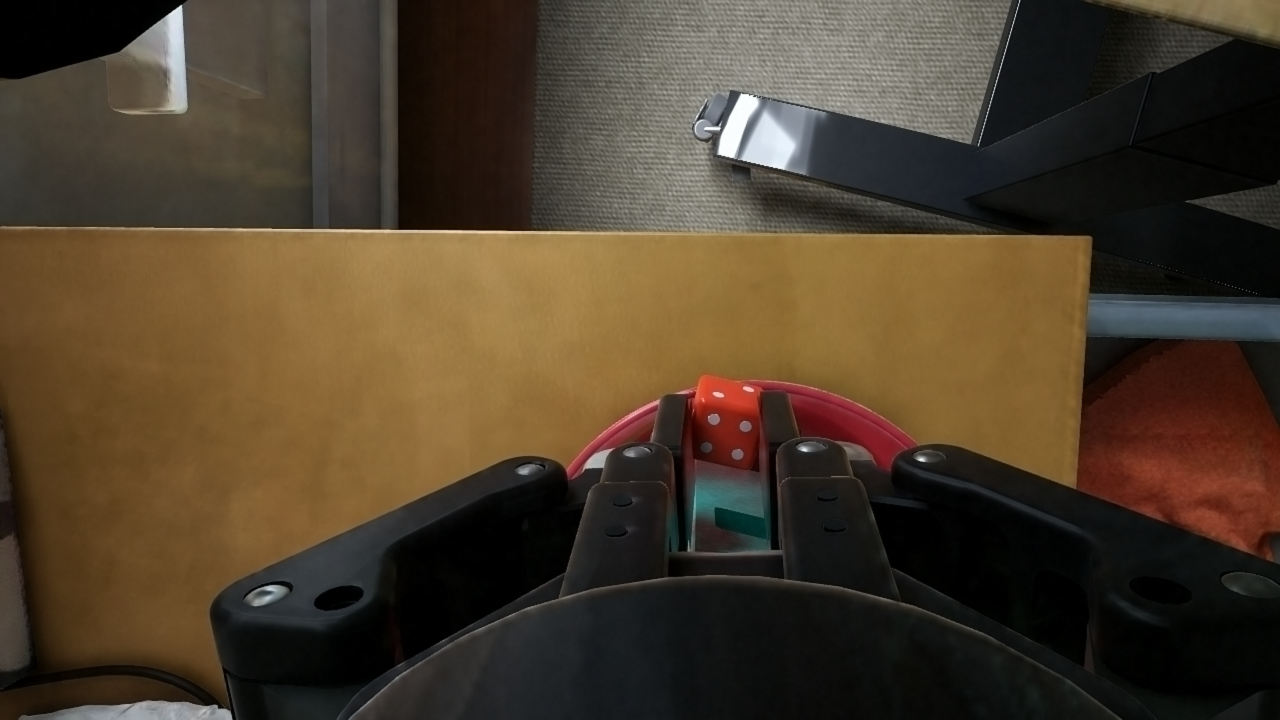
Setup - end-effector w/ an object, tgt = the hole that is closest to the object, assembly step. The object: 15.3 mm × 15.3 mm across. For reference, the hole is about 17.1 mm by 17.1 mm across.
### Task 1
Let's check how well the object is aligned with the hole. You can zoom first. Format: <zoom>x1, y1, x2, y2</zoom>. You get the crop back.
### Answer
<zoom>540, 340, 830, 630</zoom>
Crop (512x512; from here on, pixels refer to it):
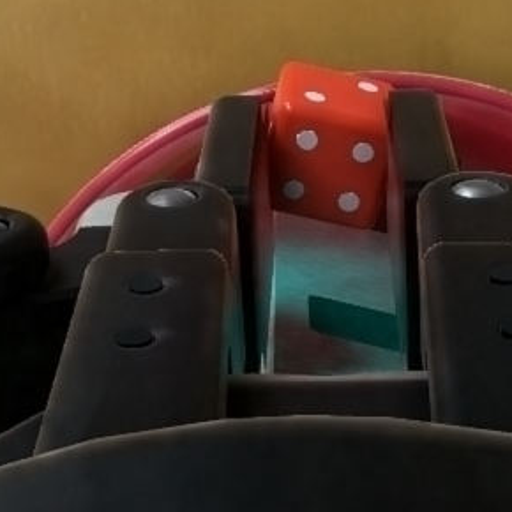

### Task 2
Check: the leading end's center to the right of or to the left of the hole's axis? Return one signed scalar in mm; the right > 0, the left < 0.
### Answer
-11

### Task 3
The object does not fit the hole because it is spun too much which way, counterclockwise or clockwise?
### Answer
counterclockwise

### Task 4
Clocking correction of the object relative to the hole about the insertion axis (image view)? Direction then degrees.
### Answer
CW 3 deg

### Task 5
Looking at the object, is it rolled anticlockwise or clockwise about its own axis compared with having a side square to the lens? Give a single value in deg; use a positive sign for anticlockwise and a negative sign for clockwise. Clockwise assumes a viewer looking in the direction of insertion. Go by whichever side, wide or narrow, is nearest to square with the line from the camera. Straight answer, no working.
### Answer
7

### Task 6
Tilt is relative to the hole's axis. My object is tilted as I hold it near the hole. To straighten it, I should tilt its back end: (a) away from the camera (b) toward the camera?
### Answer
a

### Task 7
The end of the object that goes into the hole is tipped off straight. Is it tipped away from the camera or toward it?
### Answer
away

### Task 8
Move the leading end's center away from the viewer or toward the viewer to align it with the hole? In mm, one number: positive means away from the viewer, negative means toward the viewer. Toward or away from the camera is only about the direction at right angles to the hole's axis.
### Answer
3

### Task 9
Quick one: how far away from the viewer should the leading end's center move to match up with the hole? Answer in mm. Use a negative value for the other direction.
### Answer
3

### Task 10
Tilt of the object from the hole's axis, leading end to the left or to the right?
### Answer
Left

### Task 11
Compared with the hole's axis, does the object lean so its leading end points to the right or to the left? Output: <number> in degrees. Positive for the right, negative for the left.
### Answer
-2

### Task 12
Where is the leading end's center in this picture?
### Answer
(313, 196)

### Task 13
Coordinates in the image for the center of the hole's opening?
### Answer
(371, 326)

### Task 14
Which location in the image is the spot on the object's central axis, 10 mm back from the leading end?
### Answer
(331, 128)

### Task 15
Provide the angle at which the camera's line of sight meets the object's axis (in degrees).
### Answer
63 deg

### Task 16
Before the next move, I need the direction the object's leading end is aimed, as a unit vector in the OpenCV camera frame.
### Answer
[-0.20, 0.91, 0.37]

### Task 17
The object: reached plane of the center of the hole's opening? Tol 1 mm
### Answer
No

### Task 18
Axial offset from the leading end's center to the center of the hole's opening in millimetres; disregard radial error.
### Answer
16 mm

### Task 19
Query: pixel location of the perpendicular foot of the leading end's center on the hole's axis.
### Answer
(399, 213)

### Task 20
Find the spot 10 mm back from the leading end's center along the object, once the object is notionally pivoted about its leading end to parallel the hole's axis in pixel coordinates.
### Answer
(330, 122)

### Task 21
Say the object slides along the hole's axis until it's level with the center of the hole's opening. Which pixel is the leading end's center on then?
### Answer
(285, 310)
